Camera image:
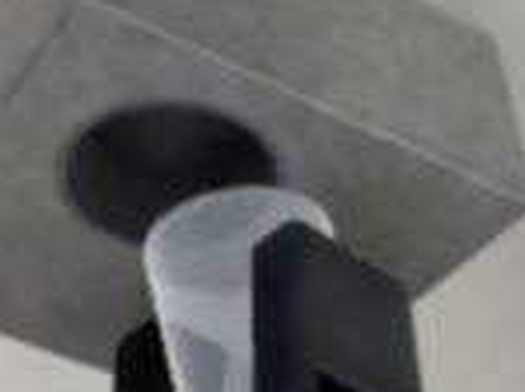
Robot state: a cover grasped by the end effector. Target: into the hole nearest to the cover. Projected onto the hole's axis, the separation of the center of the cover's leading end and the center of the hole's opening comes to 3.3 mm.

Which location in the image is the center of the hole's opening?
[171, 180]
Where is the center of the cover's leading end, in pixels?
[238, 242]
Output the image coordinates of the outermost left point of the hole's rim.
[64, 178]
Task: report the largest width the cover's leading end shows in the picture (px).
190
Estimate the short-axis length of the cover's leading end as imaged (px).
104
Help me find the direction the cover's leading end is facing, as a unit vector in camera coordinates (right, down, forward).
[-0.09, -0.70, 0.71]
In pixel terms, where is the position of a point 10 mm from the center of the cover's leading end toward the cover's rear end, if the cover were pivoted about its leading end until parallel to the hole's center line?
[238, 304]
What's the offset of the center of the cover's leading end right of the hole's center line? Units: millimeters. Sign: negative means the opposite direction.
+9
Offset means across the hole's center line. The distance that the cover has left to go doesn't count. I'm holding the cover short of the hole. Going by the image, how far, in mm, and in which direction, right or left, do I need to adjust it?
9 mm, left
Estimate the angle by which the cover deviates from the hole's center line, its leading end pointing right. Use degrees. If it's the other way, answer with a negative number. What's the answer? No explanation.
-7
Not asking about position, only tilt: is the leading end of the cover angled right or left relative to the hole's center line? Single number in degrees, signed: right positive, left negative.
-7
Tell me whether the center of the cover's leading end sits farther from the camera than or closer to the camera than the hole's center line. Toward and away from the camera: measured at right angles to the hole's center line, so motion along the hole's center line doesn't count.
Farther
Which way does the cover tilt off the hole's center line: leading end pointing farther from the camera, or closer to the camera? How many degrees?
5° closer
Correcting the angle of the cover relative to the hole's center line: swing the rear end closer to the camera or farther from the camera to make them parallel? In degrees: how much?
5° closer
